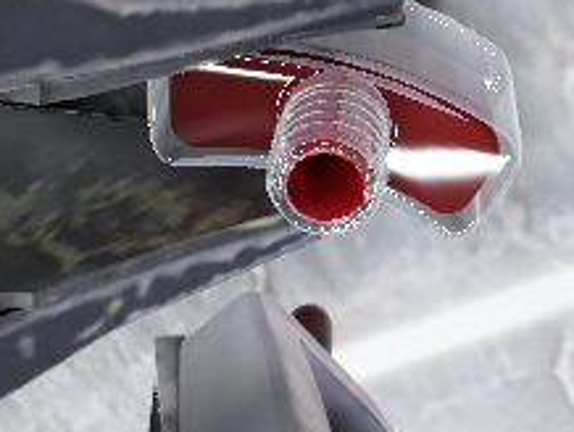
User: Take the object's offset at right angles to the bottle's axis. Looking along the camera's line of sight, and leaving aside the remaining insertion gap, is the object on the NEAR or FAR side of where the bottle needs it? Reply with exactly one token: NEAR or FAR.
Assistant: FAR
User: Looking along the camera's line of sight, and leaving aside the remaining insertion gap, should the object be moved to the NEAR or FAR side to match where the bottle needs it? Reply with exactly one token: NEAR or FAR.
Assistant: NEAR
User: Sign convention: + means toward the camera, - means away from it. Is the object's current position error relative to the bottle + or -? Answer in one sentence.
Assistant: The error is -.
